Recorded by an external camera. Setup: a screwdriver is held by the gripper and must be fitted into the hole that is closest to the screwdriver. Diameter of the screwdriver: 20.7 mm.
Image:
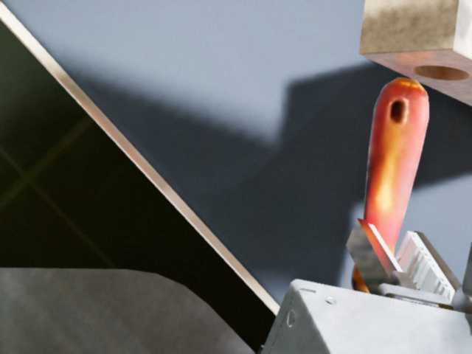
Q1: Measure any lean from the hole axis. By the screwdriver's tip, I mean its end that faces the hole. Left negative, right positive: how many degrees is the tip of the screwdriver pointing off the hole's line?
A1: 3°
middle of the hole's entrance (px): (441, 73)
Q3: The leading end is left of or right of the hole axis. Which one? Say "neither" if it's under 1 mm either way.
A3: left
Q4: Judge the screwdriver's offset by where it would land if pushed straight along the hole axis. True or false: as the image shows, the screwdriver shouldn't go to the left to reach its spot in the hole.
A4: True
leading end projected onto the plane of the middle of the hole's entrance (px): (409, 66)
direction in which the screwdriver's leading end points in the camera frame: [0.18, -0.98, 0.06]
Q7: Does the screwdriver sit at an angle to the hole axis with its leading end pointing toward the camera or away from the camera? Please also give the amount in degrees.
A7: toward, 5 degrees
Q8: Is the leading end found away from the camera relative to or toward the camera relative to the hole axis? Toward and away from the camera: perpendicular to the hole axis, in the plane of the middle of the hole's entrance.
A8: toward
